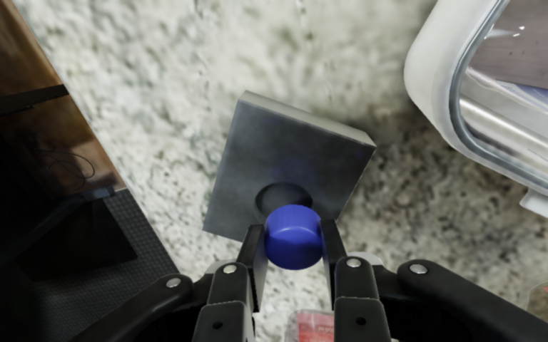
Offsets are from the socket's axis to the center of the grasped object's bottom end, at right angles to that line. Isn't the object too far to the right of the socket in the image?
Yes

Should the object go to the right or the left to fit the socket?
It should go to the left.

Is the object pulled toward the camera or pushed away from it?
pushed

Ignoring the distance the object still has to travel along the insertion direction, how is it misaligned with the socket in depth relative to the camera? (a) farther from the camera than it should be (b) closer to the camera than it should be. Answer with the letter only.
a

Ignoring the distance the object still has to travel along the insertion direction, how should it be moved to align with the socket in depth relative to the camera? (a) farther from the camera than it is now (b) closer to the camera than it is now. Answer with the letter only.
b

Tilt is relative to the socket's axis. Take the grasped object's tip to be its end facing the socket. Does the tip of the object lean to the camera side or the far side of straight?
It leans to the camera side, by 4.6°.
